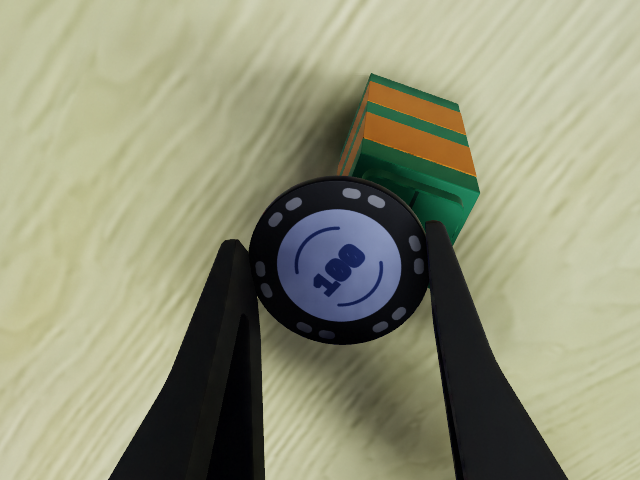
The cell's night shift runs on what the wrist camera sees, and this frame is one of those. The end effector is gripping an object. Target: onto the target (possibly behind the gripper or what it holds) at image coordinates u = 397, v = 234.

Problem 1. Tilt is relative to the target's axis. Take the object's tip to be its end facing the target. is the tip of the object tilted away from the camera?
yes
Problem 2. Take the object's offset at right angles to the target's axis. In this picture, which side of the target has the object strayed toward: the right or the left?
It has strayed toward the left.
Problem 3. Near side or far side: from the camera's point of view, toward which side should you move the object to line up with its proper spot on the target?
Far side
